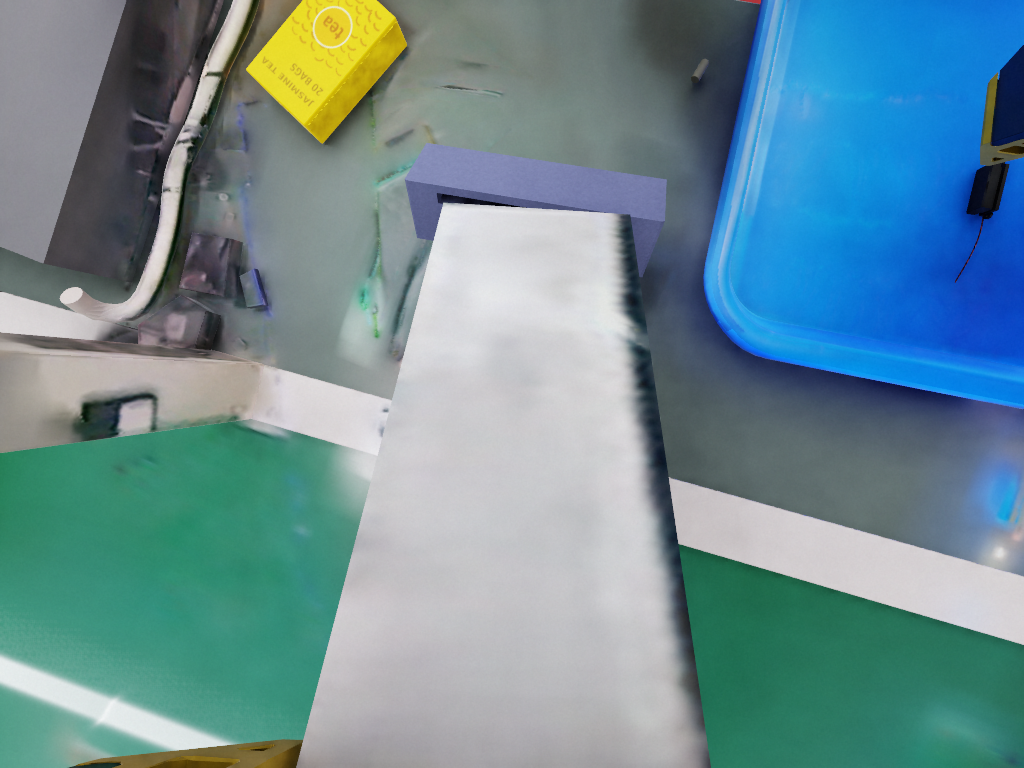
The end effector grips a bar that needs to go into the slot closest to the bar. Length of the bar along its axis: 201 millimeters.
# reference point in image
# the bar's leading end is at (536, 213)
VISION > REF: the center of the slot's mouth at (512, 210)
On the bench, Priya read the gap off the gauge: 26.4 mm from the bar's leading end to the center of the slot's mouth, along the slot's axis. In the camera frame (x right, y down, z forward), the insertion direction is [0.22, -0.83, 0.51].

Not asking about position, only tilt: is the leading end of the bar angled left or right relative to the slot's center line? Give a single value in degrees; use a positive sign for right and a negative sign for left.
-8
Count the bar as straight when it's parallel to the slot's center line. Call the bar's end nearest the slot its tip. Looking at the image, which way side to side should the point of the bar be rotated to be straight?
Right
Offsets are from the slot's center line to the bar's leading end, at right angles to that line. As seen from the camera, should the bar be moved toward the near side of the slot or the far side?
far
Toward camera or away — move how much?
22.7 mm away from the camera.
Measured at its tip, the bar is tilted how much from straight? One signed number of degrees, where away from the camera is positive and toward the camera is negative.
+3°
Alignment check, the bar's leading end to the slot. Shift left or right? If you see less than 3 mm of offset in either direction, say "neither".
Left
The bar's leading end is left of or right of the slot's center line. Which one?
Right
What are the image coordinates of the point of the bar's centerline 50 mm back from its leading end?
(531, 299)
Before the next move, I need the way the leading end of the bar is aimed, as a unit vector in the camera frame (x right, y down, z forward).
[0.07, -0.84, 0.54]
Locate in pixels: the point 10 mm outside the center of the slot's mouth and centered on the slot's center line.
(508, 223)
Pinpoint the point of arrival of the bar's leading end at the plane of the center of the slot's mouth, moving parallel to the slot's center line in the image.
(547, 178)
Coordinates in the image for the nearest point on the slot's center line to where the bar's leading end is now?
(500, 245)
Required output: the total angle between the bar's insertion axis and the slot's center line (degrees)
9°
